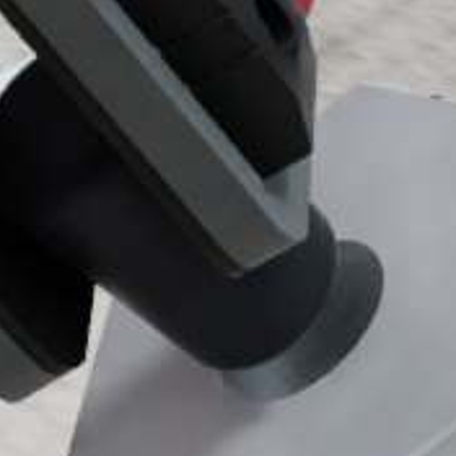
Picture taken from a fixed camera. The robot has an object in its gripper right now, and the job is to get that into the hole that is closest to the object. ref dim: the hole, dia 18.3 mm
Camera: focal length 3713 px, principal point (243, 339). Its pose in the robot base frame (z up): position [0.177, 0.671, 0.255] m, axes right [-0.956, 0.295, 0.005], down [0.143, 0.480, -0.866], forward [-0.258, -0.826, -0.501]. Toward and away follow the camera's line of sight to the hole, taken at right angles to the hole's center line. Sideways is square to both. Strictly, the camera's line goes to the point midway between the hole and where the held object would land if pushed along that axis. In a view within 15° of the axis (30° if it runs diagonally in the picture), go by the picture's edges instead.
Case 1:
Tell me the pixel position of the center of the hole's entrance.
(300, 320)
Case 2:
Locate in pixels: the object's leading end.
(266, 291)
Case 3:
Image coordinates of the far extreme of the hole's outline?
(261, 280)
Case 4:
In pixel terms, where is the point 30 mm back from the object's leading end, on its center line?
(60, 128)
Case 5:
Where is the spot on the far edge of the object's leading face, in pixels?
(221, 247)
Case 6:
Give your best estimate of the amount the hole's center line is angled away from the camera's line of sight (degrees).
56°
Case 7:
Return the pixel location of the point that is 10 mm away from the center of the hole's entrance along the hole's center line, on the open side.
(236, 254)
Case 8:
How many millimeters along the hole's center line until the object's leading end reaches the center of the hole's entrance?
4.9 mm
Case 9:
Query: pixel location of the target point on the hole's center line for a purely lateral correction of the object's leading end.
(269, 288)
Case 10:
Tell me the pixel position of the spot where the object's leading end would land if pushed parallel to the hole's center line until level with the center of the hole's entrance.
(297, 323)
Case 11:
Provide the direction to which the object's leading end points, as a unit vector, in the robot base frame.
[-0.67, -0.16, -0.73]
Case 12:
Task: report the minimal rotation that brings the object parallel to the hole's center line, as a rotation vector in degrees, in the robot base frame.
[7, -4, -6]
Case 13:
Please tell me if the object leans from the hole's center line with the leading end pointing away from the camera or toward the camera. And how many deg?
away, 8°
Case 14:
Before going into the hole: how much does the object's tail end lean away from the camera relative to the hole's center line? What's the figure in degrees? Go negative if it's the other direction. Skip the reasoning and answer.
-8
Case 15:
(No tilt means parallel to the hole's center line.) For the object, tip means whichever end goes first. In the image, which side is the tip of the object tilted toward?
Right
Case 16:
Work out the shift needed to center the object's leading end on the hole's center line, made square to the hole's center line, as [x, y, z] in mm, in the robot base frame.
[-0.3, 0.0, 0.2]
